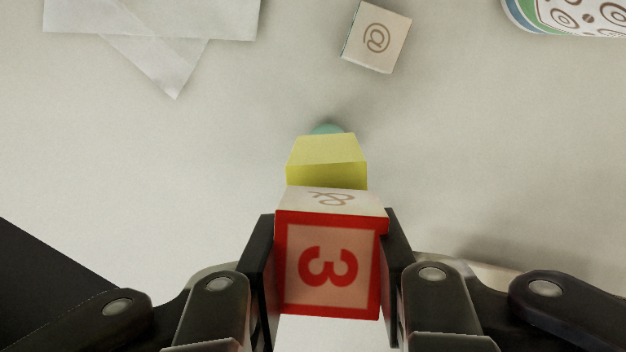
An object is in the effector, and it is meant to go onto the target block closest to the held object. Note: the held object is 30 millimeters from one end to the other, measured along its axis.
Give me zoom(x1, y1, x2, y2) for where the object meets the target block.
zoom(220, 80, 450, 310)
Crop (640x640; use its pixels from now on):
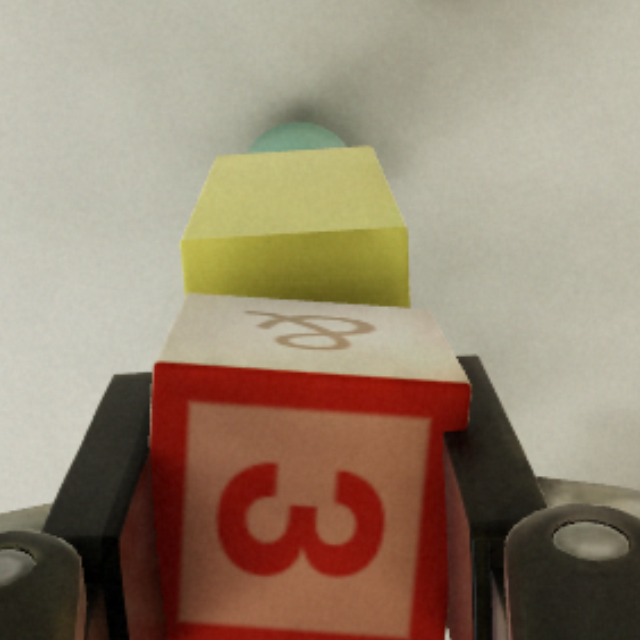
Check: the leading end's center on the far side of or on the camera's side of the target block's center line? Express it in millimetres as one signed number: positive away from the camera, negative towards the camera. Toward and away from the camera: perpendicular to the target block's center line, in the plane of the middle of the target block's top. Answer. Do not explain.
7.8
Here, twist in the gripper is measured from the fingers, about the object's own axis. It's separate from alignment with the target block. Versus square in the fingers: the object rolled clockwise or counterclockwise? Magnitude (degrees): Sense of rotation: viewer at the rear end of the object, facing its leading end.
8° clockwise
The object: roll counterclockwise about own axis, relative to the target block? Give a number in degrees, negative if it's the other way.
-7
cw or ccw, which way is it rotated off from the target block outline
cw
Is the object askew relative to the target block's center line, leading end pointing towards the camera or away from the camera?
away
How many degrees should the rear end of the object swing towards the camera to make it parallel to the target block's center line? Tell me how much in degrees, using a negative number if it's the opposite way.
-5
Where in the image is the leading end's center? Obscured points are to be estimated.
(299, 417)
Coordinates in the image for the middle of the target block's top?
(299, 341)
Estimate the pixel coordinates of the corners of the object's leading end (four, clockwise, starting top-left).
(184, 291), (431, 308), (409, 538), (173, 521)
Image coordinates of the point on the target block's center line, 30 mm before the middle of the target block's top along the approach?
(300, 444)
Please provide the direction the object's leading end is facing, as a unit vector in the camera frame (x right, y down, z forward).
[0.03, -0.19, 0.98]
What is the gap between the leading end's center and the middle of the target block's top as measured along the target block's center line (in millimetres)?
6.1
